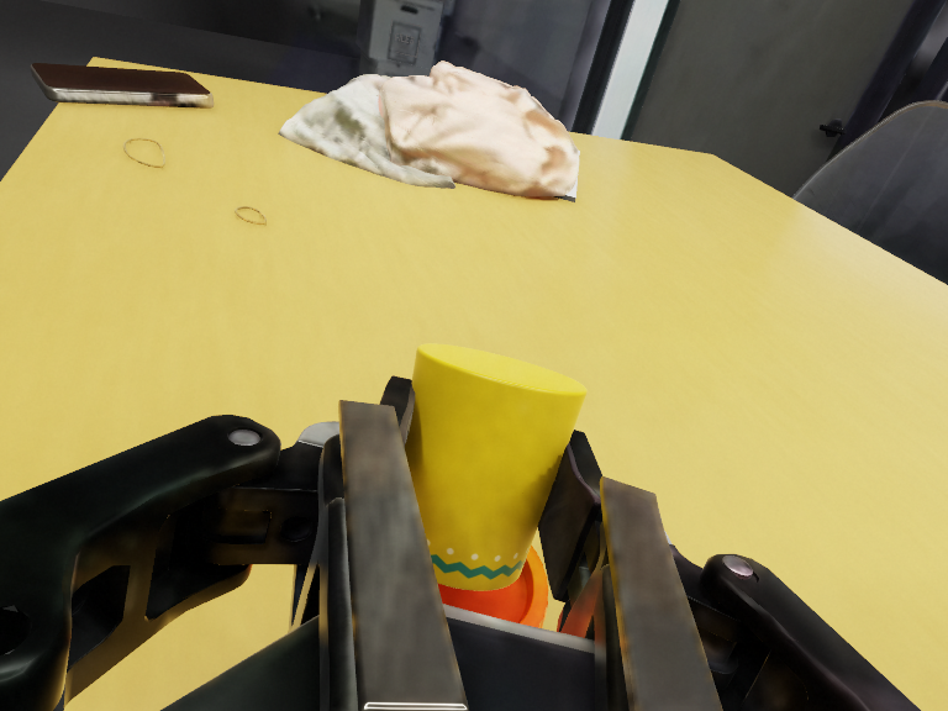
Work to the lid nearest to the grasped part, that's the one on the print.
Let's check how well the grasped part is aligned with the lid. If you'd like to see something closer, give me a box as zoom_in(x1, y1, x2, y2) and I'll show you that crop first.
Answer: zoom_in(320, 181, 850, 711)
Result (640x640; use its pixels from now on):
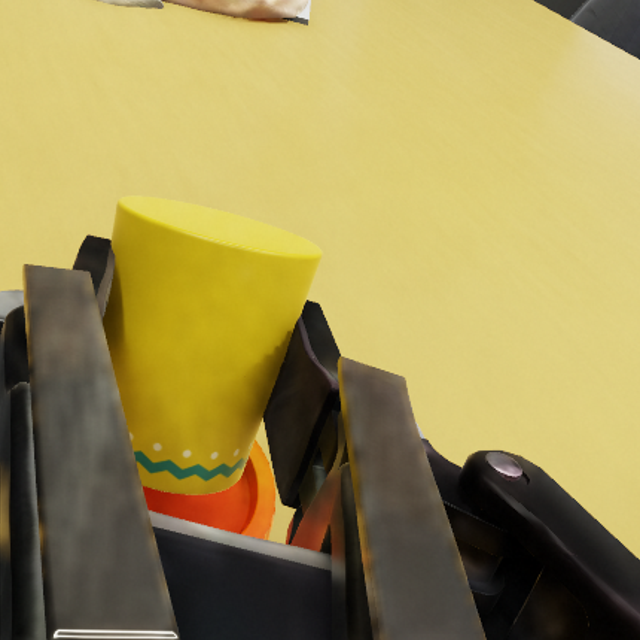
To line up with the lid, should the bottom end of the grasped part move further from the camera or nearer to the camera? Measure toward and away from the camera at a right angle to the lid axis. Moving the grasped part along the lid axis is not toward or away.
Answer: Further
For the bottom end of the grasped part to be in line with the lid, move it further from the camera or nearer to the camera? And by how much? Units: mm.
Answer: 6.3 mm further
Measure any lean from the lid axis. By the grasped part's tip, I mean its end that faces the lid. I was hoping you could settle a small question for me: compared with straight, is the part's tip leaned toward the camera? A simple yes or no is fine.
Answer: Yes
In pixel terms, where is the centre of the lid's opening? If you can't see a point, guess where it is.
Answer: (173, 472)
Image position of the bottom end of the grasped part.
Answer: (162, 448)
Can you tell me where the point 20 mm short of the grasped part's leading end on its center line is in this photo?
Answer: (185, 359)
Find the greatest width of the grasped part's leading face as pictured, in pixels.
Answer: 167
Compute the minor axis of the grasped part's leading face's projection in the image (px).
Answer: 76
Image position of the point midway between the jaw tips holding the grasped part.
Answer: (191, 309)
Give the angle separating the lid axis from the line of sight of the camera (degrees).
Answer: 37.8
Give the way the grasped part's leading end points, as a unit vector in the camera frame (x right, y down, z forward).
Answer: [-0.24, 0.96, 0.13]
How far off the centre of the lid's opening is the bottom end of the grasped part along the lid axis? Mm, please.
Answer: 13.9 mm
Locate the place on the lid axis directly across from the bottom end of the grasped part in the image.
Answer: (187, 432)
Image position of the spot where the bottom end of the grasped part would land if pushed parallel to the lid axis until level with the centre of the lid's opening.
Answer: (149, 489)
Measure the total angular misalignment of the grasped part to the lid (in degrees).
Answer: 25.4
